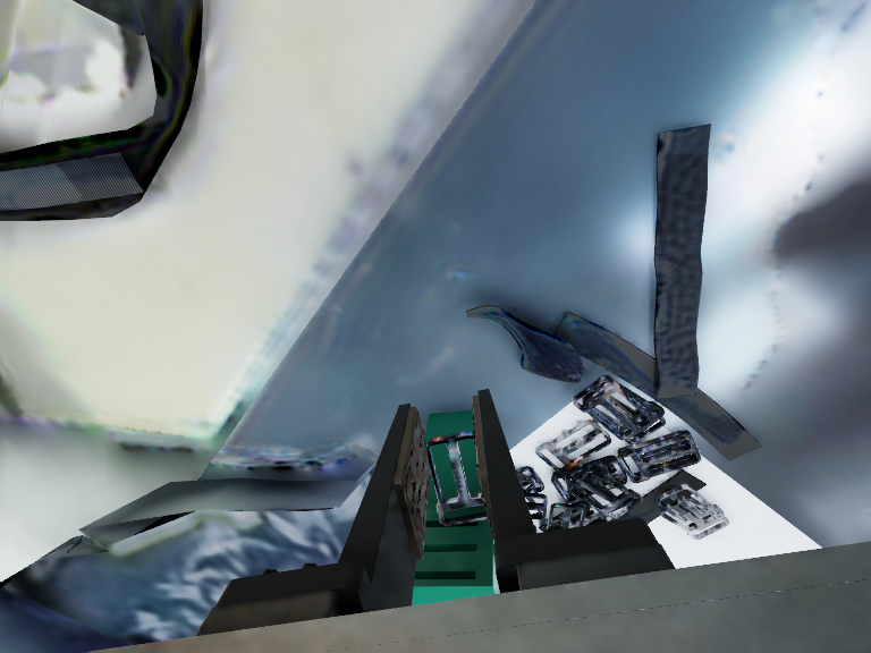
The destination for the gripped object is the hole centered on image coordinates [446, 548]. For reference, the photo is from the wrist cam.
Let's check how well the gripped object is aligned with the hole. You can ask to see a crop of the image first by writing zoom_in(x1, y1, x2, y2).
zoom_in(370, 420, 550, 600)
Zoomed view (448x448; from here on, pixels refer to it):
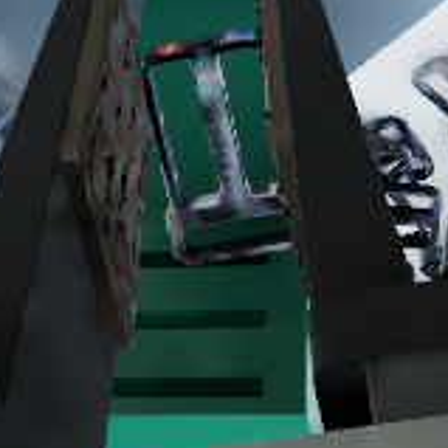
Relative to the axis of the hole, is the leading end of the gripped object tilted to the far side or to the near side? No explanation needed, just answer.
Near side
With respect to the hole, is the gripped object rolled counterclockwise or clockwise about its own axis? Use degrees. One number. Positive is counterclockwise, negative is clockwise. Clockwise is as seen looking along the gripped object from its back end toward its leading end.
9
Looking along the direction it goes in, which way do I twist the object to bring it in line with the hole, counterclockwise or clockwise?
Twist it 9° clockwise.
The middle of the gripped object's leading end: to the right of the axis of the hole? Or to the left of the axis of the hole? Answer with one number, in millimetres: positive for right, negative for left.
10.9
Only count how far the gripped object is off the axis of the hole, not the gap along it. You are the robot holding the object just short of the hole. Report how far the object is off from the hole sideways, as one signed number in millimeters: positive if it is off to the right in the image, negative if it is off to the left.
+10.9 mm
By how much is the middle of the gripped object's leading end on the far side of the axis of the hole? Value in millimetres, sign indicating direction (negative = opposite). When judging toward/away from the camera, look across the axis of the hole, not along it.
4.0
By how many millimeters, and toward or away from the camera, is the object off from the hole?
4.0 mm away from the camera.
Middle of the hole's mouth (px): (191, 319)
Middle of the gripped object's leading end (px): (248, 251)
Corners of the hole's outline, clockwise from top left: (119, 311), (267, 308), (266, 327), (116, 330)
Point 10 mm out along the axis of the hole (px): (177, 275)
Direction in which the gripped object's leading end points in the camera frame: [0.22, 0.94, 0.26]
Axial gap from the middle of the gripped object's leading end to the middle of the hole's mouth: 5.2 mm
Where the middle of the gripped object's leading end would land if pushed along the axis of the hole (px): (254, 274)
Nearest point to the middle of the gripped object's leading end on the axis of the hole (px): (184, 296)
